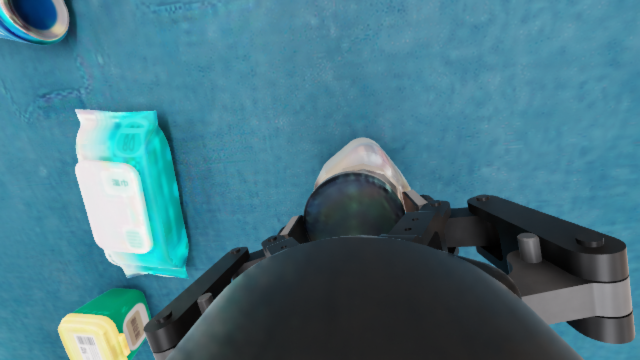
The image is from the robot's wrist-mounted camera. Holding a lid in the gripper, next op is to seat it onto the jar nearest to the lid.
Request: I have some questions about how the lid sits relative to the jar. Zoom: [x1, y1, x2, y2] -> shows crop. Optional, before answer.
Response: [270, 140, 440, 310]
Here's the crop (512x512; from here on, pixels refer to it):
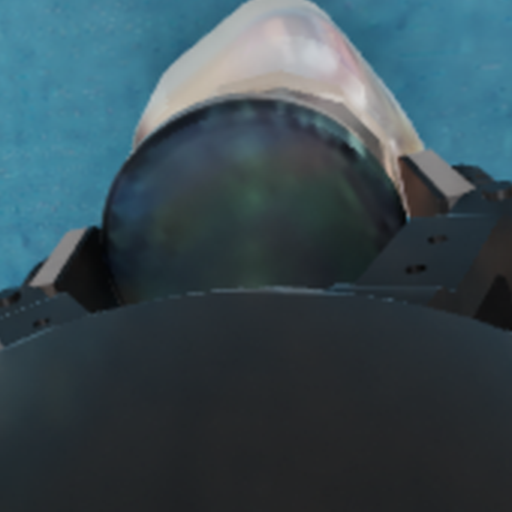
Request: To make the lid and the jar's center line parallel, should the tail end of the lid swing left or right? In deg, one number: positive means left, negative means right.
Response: +1
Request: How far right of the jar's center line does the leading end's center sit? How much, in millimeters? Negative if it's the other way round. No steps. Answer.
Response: -6.6
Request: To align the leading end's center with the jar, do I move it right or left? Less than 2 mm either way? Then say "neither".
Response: Right
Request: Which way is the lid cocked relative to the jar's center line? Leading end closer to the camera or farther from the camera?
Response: Farther
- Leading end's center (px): (253, 235)
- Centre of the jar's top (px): (278, 198)
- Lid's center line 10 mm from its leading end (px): (253, 251)
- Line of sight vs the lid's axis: 20°
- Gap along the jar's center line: 20.4 mm
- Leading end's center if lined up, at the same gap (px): (282, 233)
